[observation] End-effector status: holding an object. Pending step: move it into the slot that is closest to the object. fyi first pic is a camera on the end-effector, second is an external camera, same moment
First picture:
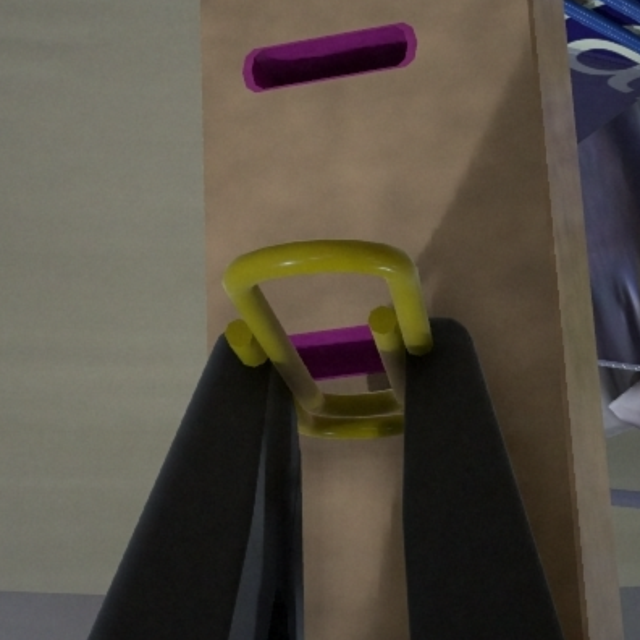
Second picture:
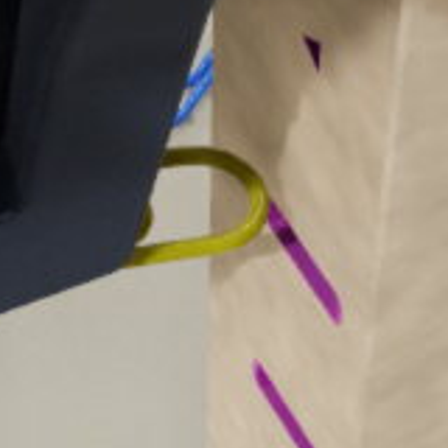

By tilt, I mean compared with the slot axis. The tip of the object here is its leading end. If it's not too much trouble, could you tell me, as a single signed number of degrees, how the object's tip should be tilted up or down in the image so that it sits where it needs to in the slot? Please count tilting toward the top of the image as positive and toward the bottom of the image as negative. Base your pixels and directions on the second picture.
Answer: +12°
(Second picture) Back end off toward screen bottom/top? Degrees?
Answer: Toward screen top, 12°
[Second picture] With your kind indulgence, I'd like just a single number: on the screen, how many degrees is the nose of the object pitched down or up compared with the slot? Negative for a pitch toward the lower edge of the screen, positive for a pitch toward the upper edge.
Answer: -12°
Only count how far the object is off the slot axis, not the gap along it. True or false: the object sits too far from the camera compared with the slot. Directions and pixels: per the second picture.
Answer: False
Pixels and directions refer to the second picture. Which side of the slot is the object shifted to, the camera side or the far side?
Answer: The camera side, 4 mm.
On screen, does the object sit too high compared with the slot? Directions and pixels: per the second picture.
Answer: Yes
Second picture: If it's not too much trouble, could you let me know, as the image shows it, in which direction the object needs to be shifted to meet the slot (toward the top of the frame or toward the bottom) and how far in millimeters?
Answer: Toward the bottom of the frame, 6 mm
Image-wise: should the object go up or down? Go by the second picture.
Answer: Down
